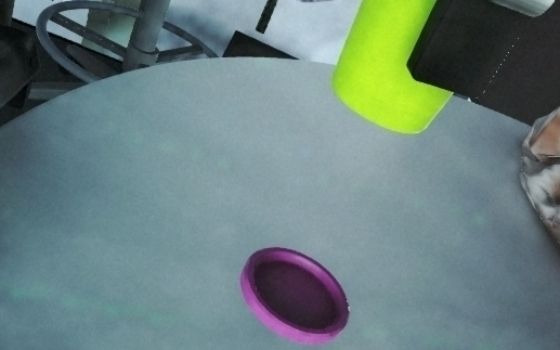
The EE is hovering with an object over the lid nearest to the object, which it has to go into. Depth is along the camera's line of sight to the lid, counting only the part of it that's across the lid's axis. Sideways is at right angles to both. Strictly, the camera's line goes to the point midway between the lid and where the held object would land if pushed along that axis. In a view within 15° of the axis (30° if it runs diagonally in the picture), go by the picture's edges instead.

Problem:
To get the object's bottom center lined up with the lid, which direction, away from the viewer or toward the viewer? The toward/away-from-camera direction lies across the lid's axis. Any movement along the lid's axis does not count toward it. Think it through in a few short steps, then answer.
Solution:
Bottom at (378, 103), lid at (298, 288)
Gap along the axis ≈ 90.5 mm
Pushed straight in, it lands at (274, 286)
Its miss has a component of 10.8 px toward the viewer
Scale that way ≈ 1.49 px/mm
Offset = 10.8 / 1.49 = 7.2 mm
Final answer: Away
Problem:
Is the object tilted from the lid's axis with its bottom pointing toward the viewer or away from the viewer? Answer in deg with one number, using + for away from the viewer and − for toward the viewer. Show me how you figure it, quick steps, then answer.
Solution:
If it were straight, the object would be seen about 70° from end-on
It's seen about 71° from end-on
Its back end leans 71 - 70 = 1° away from the viewer, so its bottom points toward the viewer
Final answer: -1
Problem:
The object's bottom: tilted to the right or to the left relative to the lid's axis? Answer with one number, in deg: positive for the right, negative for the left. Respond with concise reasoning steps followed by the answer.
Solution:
Bottom at (378, 103)
30 mm back along its center line: (422, 20)
If it were straight, that would be at (424, 21)
The difference has a component of 2.4 px to the left
At about 3.23 px/mm, that's 2.4 / 3.23 = 0.7 mm
Its back end leans asin(0.7 / 30) = 1° that way, so its bottom points to the right
Final answer: 1
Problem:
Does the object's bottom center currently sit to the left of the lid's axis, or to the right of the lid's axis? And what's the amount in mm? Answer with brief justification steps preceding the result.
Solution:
Bottom at (378, 103), lid at (298, 288)
Gap along the axis ≈ 90.5 mm
Pushed straight in, it lands at (274, 286)
Its miss has a component of 21.5 px to the left
Scale that way ≈ 2.39 px/mm
Offset = 21.5 / 2.39 = 9.0 mm
Final answer: Left, 9.0 mm
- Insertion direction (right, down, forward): [-0.40, 0.74, 0.54]
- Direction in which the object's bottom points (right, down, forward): [-0.38, 0.76, 0.53]
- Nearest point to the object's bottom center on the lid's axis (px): (404, 109)
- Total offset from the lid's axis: 11.6 mm
